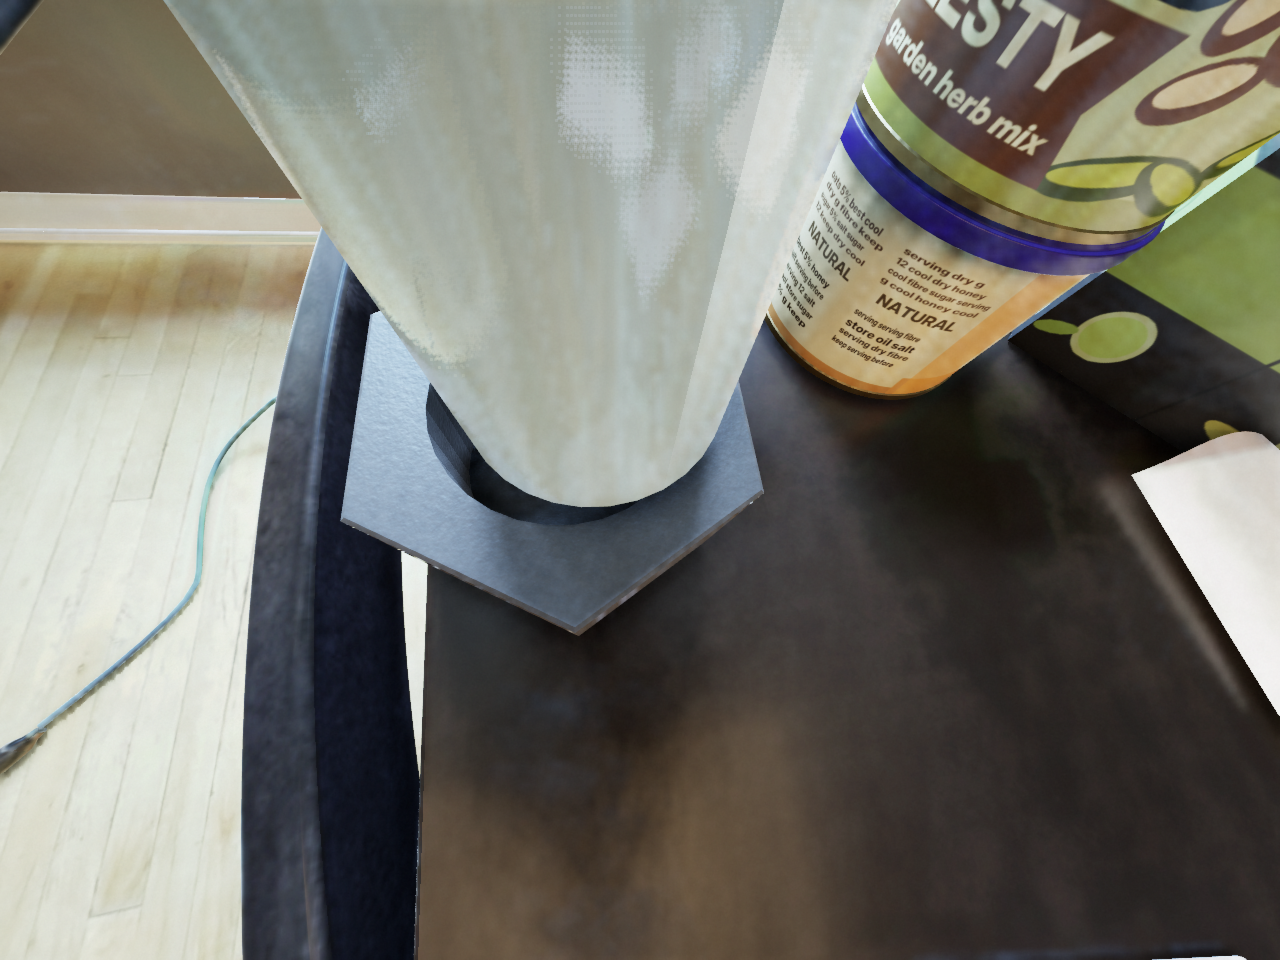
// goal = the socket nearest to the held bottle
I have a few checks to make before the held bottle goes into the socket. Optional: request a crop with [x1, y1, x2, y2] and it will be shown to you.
[180, 0, 870, 690]
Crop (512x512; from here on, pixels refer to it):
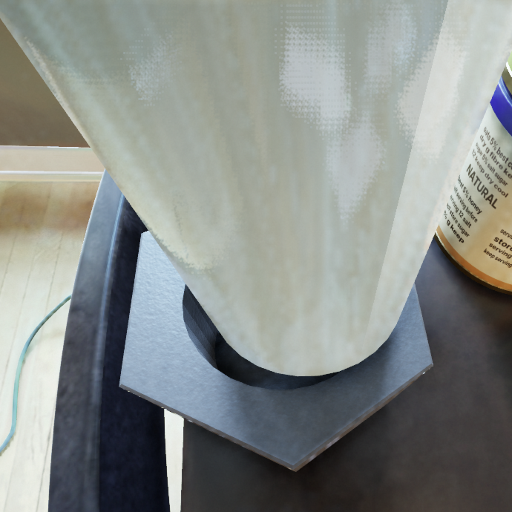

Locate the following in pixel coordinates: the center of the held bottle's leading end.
(308, 286)

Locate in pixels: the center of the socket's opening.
(284, 296)

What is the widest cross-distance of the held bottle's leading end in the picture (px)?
193

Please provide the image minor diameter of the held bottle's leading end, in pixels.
160

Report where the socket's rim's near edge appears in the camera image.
(284, 389)

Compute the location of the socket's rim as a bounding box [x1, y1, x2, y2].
[182, 222, 377, 389]

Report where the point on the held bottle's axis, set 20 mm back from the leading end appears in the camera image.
(302, 225)

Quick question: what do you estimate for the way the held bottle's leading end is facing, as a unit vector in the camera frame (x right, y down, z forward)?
[-0.04, 0.39, 0.92]

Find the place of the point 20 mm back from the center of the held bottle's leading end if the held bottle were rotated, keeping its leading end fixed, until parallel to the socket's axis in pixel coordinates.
(310, 228)

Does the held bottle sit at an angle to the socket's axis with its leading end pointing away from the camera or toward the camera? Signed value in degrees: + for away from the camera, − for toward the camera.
-2

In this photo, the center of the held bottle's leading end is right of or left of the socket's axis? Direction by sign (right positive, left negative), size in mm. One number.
6.2

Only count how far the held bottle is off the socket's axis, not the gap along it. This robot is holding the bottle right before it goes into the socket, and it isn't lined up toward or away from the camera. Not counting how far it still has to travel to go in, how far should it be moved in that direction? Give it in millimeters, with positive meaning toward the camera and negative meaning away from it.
+0.8 mm

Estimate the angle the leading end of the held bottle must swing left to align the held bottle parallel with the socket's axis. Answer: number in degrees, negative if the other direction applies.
5

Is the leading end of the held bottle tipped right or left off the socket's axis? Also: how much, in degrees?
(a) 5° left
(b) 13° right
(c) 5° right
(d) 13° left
c

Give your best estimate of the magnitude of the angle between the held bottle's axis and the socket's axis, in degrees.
5

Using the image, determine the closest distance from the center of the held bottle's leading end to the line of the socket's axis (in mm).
6.3
